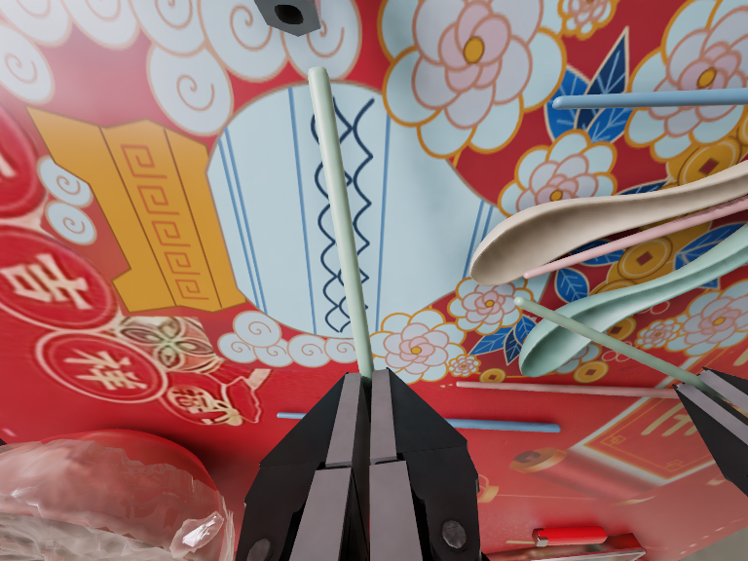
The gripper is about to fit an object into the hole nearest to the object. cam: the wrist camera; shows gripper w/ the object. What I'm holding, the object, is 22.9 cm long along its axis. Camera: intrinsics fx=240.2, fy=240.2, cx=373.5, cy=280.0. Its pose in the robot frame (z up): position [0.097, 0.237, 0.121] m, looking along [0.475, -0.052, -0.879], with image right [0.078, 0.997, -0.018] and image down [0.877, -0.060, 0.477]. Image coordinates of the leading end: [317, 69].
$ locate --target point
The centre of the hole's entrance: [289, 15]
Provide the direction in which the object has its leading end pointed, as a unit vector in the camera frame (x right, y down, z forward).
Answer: [-0.14, -0.97, -0.22]
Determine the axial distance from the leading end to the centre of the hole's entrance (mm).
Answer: 11.5
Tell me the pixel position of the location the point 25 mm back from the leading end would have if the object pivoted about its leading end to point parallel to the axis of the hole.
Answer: [319, 164]
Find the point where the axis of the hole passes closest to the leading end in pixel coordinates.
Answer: [292, 66]
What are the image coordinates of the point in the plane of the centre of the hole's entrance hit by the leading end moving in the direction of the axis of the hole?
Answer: [316, 18]
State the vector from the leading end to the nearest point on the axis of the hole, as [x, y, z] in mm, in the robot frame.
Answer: [-0.9, -7.1, 0.7]
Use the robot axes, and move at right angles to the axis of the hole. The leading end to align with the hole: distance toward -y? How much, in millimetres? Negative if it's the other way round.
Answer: 7.1
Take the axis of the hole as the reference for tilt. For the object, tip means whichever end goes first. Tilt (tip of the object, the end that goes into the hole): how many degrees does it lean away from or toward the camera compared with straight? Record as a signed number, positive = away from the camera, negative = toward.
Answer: 7°
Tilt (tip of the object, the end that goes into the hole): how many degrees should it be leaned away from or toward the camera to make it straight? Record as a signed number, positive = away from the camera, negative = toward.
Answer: -7°
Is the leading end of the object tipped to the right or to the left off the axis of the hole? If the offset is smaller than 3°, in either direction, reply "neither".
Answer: Left
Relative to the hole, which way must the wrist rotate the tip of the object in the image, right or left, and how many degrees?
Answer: Right, 9 degrees
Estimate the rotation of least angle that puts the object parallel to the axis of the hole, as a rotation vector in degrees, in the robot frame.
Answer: [2, 4, -10]
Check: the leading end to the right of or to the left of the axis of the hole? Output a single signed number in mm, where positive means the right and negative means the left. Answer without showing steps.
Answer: 7.1
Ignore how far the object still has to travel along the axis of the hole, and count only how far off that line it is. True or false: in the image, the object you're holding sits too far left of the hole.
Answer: False
